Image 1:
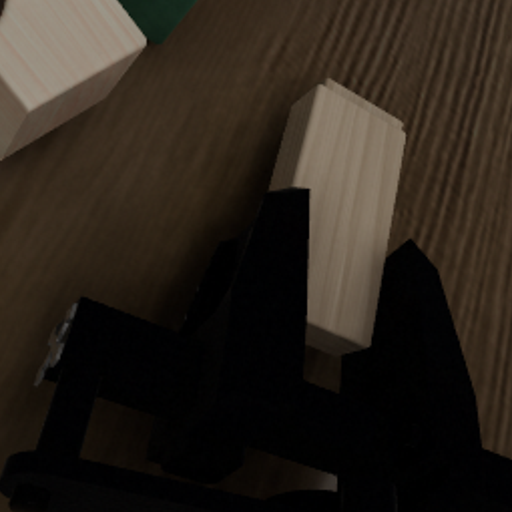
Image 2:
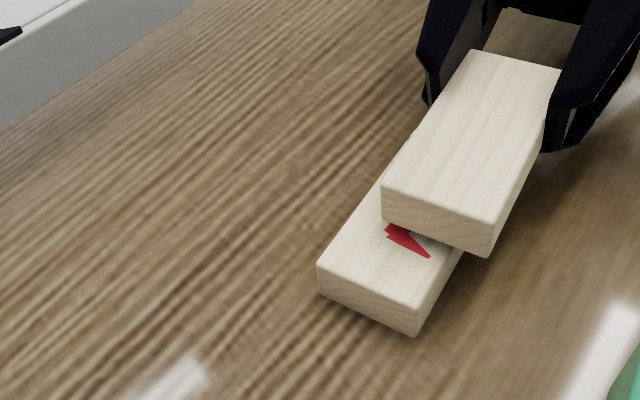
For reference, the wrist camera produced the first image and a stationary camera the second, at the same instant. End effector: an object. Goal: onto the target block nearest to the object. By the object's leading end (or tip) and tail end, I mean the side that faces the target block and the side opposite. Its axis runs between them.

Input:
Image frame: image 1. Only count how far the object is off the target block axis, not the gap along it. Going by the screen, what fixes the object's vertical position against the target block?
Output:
Bring it higher
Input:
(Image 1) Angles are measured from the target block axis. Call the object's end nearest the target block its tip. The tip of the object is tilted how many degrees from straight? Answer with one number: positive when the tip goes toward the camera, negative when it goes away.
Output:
+2°
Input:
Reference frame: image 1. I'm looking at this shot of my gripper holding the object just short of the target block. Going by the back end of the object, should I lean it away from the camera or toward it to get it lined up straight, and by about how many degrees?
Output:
Toward the camera, 2°
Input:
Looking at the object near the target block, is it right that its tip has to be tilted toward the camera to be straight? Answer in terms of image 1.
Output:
No
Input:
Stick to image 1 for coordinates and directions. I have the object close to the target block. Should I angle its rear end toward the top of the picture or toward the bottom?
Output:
Bottom
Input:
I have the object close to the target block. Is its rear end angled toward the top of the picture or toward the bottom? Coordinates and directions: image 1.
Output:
Top
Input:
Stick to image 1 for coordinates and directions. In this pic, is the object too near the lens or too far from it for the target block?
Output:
Too near
